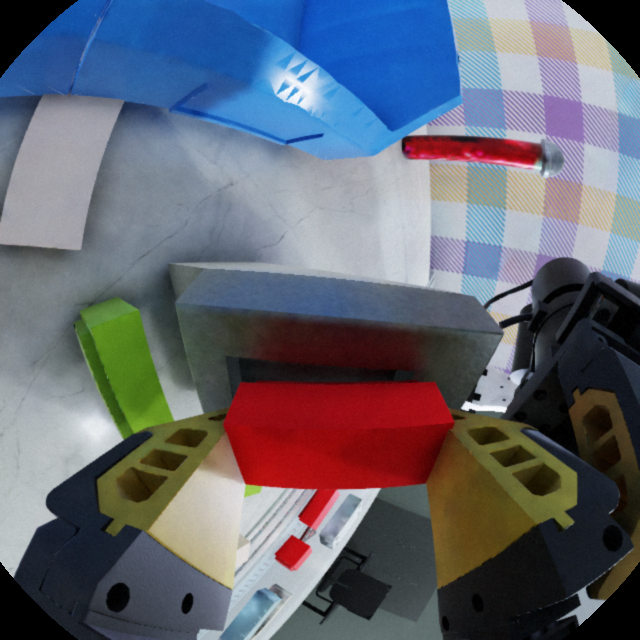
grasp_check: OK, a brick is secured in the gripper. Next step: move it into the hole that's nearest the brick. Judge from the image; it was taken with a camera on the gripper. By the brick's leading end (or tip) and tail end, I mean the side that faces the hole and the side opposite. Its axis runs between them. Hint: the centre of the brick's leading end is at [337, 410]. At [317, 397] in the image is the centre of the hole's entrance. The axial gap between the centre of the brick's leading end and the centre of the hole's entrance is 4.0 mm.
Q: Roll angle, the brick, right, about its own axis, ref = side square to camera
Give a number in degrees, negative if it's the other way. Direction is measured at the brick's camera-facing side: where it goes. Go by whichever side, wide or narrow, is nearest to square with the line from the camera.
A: 2.7
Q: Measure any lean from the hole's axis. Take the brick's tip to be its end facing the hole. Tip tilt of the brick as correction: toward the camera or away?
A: As correction, the tip should be tilted 8.9° toward the camera.
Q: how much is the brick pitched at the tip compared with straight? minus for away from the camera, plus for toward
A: -8.9°
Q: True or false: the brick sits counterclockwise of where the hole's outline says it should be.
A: True.
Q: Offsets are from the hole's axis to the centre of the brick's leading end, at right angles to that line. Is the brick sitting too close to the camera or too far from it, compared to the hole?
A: Too far
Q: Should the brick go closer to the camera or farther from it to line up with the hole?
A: Closer
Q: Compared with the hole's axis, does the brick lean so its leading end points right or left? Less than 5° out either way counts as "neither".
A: neither
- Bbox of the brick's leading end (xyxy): [251, 378, 422, 432]
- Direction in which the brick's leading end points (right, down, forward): [0.03, -0.42, 0.91]
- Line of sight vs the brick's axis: 43.4°
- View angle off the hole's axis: 49.6°
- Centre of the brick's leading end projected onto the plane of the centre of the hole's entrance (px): [337, 401]
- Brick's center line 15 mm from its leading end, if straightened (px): [338, 445]
